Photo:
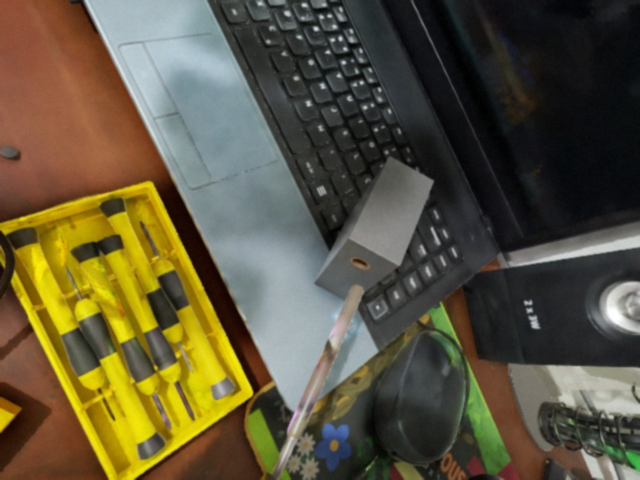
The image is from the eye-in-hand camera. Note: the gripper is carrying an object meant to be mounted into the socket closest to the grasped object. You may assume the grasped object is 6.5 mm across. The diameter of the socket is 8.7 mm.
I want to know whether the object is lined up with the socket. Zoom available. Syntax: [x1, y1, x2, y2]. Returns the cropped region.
[300, 210, 420, 330]
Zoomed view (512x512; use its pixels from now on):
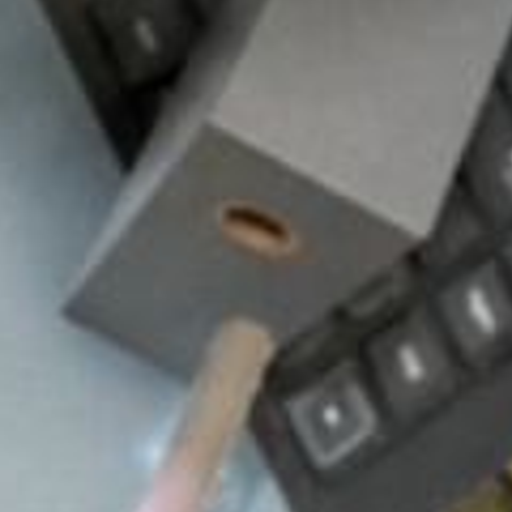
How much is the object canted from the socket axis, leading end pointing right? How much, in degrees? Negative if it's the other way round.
0
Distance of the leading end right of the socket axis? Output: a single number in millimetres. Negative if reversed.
4.2
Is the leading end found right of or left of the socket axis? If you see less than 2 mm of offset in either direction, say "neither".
Right
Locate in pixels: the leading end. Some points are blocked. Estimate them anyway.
x=250, y=329
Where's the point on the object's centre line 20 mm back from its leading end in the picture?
x=183, y=481
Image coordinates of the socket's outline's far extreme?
x=249, y=243
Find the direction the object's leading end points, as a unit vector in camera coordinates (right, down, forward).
[0.42, -0.78, 0.46]
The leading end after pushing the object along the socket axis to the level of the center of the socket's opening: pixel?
x=286, y=249
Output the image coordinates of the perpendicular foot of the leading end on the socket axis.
x=219, y=308
